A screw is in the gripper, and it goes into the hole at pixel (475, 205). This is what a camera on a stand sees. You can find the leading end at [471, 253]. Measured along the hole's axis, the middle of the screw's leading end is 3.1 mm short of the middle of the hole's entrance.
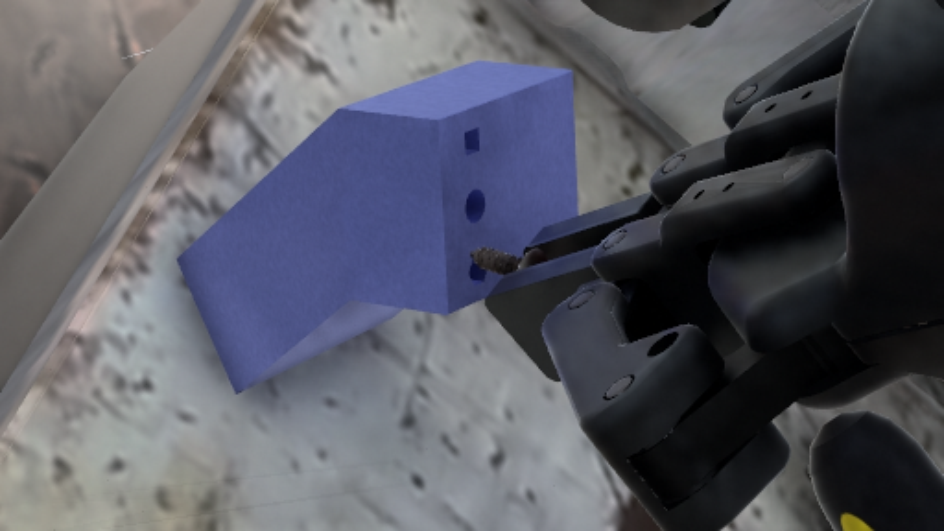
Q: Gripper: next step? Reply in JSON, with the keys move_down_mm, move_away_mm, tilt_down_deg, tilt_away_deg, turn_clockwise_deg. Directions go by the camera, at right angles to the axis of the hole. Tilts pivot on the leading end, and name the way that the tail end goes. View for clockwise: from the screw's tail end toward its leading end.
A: {"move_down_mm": -9.0, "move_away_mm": 3.5, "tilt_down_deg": -8, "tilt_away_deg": 1, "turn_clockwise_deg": 0}
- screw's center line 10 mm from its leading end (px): [513, 266]
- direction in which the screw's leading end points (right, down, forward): [-0.78, -0.25, 0.58]
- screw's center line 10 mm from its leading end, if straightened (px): [515, 260]
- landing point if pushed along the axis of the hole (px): [458, 251]
